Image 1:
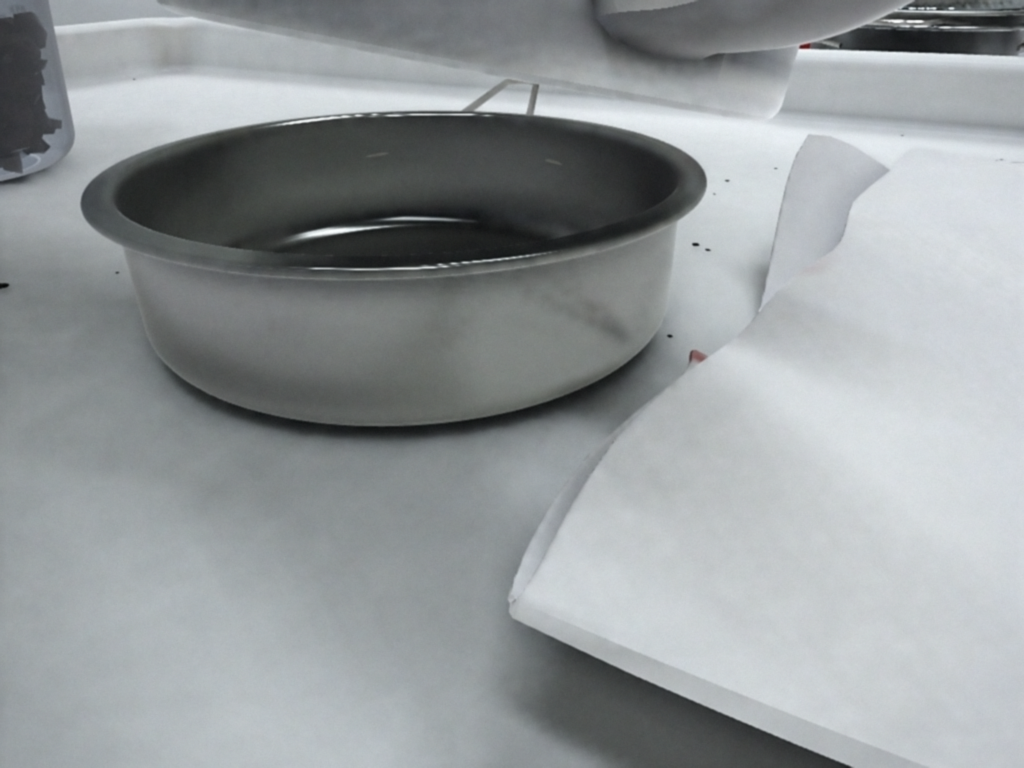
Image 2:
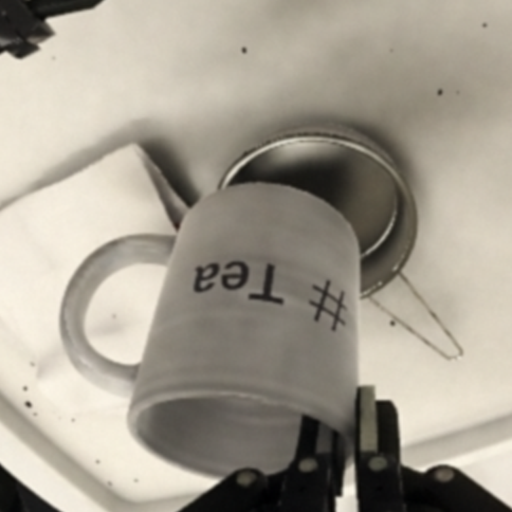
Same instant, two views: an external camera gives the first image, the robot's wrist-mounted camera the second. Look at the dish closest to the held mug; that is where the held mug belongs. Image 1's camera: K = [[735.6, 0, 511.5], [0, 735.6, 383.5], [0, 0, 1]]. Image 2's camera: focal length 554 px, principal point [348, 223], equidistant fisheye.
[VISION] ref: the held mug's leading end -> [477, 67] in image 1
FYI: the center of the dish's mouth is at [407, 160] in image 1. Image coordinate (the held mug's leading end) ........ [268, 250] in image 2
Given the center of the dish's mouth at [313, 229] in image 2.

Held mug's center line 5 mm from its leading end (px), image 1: [483, 28]
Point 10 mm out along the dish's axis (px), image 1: [402, 97]
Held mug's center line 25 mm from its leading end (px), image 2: [261, 294]
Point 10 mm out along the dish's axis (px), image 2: [312, 241]
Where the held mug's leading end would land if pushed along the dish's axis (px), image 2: [272, 231]
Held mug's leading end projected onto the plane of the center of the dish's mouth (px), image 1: [480, 184]
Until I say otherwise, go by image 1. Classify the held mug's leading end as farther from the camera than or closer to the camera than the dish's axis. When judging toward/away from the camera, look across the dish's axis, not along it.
Closer
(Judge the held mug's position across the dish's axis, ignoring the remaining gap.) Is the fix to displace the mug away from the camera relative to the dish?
Yes
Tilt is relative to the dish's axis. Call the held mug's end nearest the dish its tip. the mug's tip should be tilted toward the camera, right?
no
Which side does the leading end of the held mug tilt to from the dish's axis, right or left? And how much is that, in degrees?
10.4 degrees left
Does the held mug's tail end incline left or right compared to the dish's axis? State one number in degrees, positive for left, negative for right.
-10.4
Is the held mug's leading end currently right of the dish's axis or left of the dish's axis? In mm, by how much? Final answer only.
11.3 mm right
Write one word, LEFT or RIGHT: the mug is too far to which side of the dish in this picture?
RIGHT
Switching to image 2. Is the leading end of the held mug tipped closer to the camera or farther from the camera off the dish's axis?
Closer
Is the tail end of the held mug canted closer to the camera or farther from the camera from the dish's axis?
Farther
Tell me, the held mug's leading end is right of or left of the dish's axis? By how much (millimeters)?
19.4 mm left
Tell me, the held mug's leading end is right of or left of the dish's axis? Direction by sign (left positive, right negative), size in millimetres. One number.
19.4
